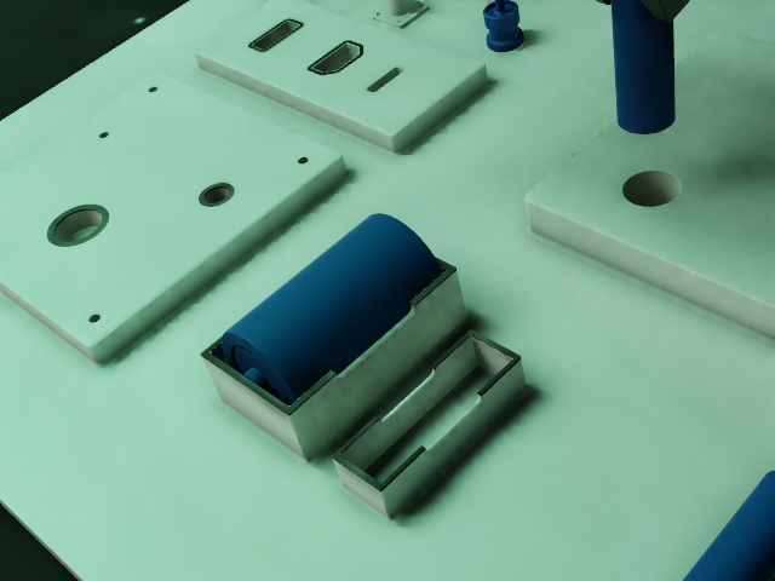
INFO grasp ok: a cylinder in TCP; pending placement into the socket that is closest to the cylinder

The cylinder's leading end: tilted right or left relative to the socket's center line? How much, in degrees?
1.7° left

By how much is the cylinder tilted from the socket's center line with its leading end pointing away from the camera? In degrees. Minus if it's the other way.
-5.2

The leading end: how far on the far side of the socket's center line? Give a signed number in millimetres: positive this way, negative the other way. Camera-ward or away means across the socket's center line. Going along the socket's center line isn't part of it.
0.0

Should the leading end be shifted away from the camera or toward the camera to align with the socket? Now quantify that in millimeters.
0.0 mm

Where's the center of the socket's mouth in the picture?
(651, 188)

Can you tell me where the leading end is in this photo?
(646, 120)

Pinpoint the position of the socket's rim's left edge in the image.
(622, 190)

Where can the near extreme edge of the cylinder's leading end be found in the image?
(647, 135)

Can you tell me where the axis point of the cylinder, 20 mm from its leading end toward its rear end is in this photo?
(643, 57)

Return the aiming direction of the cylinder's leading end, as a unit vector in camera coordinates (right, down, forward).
[0.16, 0.78, 0.61]

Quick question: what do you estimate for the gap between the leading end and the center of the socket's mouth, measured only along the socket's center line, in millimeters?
24.8

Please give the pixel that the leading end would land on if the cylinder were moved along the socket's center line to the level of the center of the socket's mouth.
(650, 188)
